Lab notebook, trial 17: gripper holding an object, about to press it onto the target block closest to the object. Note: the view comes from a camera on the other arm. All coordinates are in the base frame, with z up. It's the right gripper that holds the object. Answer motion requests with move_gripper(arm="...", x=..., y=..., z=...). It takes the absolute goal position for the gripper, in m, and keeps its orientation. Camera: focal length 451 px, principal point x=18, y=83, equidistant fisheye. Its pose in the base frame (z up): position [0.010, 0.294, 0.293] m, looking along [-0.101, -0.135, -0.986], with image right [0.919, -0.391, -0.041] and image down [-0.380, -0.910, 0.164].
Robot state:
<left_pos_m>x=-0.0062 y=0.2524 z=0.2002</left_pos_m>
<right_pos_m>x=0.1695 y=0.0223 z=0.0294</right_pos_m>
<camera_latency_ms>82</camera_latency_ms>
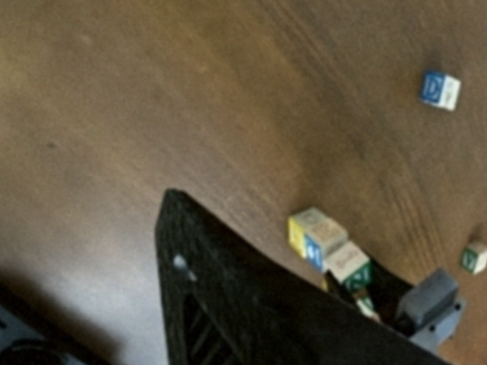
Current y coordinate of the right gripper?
0.0223 m
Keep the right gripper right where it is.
move_gripper(arm="right", x=0.1695, y=0.0223, z=0.0294)
